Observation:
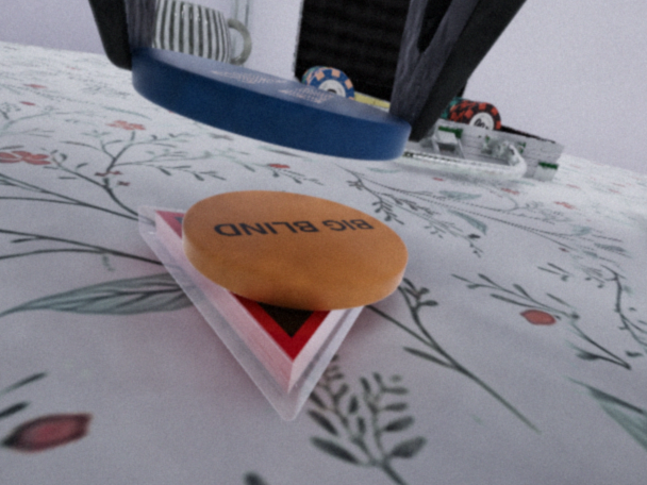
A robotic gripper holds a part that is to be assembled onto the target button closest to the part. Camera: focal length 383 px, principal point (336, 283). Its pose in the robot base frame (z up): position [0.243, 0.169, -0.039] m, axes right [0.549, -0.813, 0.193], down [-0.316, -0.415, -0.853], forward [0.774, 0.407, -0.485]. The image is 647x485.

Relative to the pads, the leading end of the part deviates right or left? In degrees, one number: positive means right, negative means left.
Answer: 0
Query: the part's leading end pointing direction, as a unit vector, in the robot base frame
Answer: [-0.04, 0.05, -1.00]
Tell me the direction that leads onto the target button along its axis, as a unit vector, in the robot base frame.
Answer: [0.00, 0.00, -1.00]
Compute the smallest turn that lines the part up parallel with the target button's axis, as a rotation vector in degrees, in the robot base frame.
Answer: [-3, -2, 0]
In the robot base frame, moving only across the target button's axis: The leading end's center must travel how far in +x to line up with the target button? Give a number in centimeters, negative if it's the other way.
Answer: +0.54
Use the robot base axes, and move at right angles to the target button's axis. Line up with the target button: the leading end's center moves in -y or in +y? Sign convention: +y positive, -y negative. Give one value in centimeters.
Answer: -0.54
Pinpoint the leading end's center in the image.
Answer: (278, 119)
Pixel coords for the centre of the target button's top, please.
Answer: (301, 226)
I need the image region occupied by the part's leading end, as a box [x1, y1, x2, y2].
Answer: [131, 82, 401, 162]
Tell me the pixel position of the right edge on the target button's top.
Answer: (407, 243)
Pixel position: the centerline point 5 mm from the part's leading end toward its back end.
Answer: (283, 90)
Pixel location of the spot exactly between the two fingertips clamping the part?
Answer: (280, 104)
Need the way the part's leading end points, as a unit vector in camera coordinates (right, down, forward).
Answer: [-0.25, 0.84, 0.48]
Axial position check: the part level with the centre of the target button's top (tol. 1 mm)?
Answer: No
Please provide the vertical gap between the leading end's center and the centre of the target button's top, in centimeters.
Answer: 2.11 cm
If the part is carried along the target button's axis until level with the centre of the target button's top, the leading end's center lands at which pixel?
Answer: (266, 222)
